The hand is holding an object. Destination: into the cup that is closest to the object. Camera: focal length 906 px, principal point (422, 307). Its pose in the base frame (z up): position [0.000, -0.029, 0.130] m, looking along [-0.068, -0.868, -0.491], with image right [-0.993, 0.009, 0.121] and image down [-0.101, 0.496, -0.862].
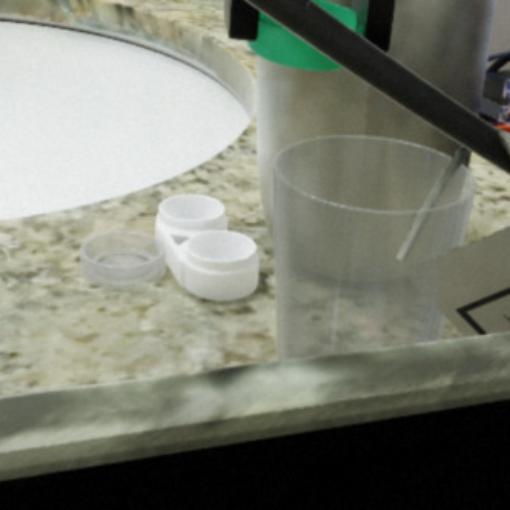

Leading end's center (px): (304, 49)
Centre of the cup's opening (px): (375, 170)
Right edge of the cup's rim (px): (471, 179)
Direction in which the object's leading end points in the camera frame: [-0.17, 0.81, 0.56]
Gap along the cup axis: 24 mm
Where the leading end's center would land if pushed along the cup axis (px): (299, 136)
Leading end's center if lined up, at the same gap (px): (385, 79)
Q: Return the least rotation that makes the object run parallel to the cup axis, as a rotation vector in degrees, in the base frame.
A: [5, 3, 0]
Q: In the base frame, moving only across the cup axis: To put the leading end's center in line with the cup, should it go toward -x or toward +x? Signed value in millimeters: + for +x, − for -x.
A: -22
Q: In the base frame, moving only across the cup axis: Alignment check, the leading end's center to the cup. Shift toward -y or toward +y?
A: +y
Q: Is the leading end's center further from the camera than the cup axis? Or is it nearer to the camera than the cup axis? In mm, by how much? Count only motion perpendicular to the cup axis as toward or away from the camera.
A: Further, 20 mm
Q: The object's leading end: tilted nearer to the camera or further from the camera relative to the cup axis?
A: Further
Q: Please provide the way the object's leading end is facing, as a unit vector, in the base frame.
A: [0.05, -0.09, -1.00]
